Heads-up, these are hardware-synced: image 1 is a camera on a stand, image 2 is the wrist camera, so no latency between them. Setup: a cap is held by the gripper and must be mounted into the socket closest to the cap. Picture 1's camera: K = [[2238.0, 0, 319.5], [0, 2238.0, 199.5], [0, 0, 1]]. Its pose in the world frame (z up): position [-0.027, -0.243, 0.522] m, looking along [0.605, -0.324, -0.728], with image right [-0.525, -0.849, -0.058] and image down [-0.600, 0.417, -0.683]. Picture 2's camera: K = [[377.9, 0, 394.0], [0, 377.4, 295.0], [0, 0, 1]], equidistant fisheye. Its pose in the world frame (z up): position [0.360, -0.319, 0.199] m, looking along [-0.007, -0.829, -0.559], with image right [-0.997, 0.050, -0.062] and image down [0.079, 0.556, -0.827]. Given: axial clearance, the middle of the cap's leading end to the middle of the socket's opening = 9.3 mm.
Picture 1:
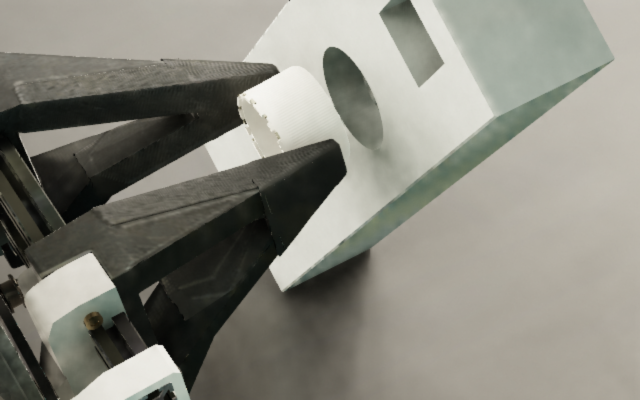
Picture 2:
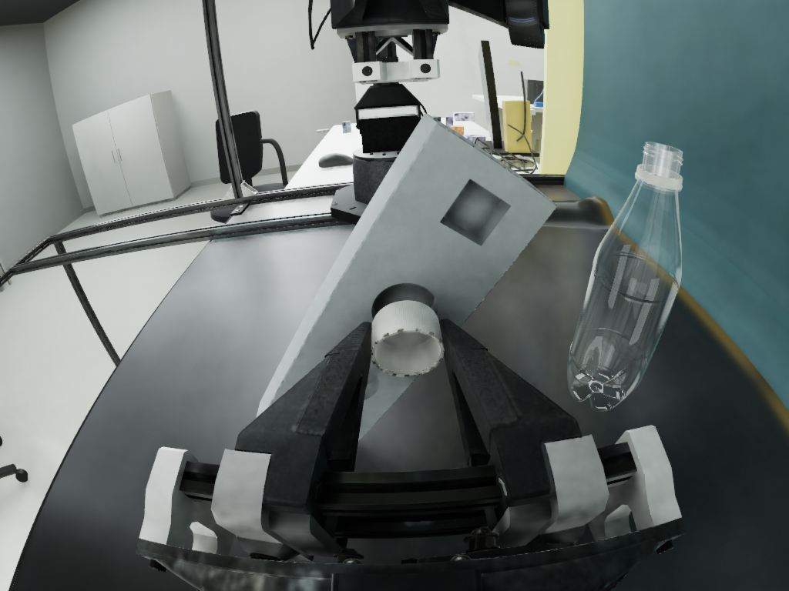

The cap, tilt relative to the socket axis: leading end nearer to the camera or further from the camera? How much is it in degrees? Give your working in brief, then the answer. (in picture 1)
Leading end at (322, 111)
10 mm back along its center line: (291, 129)
If it were straight, that would be at (291, 126)
The difference has a component of 1.3 px further from the camera
At about 1.2 px/mm, that's 1.3 / 1.2 = 1.1 mm
Its back end leans asin(1.1 / 10) = 6° that way, so its leading end points nearer to the camera
Answer: nearer, 6 deg

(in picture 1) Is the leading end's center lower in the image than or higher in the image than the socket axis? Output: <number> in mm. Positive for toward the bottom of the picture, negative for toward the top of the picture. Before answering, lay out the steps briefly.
Leading end at (322, 111), socket at (352, 98)
Gap along the axis ≈ 9.3 mm
Pushed straight in, it lands at (351, 97)
Its miss has a component of 1.0 px toward the top of the picture
Scale that way ≈ 3.66 px/mm
Offset = 1.0 / 3.66 = 0.3 mm
Answer: -0.3

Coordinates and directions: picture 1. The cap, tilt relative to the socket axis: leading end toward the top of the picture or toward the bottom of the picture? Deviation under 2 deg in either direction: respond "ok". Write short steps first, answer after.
Leading end at (322, 111)
10 mm back along its center line: (291, 129)
If it were straight, that would be at (291, 126)
The difference has a component of 2.6 px toward the bottom of the picture
At about 3.69 px/mm, that's 2.6 / 3.69 = 0.7 mm
Its back end leans asin(0.7 / 10) = 4° that way, so its leading end points toward the top of the picture
Answer: up
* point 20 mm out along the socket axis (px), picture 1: (290, 128)
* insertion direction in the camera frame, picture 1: [0.85, -0.42, 0.32]
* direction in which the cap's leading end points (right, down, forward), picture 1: [0.84, -0.49, 0.22]
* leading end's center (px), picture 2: (405, 323)
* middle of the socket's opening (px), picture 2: (404, 311)
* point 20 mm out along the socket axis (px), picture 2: (408, 339)
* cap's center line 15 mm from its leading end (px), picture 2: (407, 349)
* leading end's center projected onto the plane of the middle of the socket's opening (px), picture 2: (403, 311)

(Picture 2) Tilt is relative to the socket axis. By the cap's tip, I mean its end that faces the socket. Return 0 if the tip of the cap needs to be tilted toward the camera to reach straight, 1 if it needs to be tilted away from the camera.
1

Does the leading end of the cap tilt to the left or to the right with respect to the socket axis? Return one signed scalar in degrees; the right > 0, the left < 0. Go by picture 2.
1
